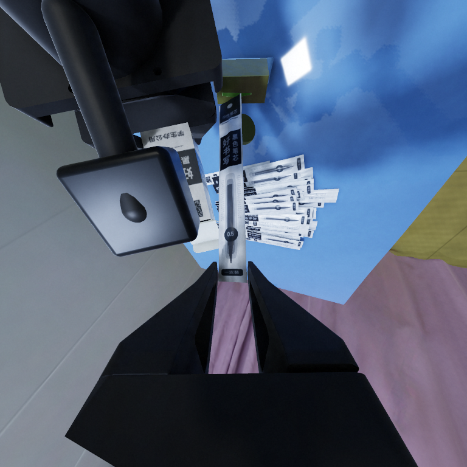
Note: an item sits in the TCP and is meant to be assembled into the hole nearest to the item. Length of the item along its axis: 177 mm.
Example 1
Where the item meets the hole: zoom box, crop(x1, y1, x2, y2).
crop(160, 60, 270, 170)
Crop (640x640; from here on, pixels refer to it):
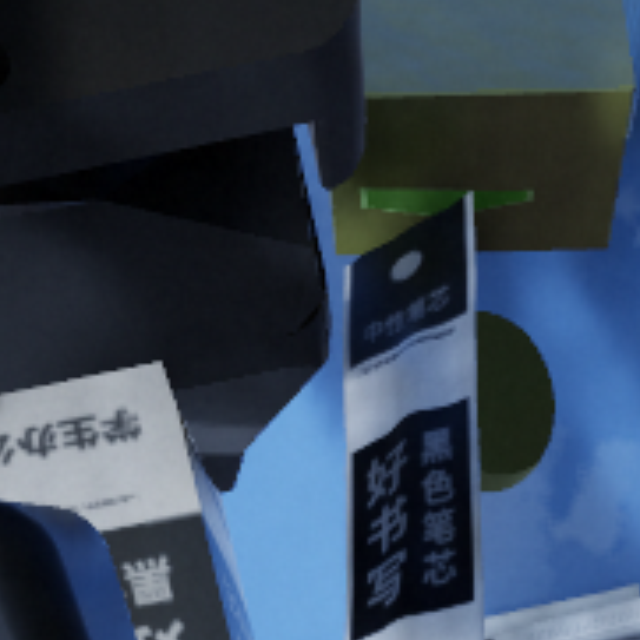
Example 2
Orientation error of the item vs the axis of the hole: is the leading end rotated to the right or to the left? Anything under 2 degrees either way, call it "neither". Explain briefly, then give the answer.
Leading end at (406, 230)
50 mm back along its center line: (409, 474)
If it were straight, that would be at (410, 446)
The difference has a component of 3.0 px to the left
At about 6.25 px/mm, that's 3.0 / 6.25 = 0.5 mm
Its back end leans asin(0.5 / 50) = 1° that way, so its leading end points to the right
Final answer: neither
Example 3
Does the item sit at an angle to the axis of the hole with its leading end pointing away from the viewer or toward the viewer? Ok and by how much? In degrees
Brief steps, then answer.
If it were straight, the item would be seen about 30° from end-on
It's seen about 36° from end-on
Its back end leans 36 - 30 = 6° away from the viewer, so its leading end points toward the viewer
Final answer: 6 degrees toward
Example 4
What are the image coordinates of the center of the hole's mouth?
(446, 203)
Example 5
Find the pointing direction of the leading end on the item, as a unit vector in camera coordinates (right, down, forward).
[-0.01, -0.98, 0.21]
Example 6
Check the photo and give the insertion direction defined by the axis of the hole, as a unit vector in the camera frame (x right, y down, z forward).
[-0.02, -0.95, 0.31]
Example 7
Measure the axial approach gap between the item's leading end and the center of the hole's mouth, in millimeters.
6.9
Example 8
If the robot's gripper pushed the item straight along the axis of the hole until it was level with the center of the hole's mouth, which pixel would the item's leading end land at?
(405, 204)
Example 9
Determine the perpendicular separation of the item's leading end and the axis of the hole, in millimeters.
7.3
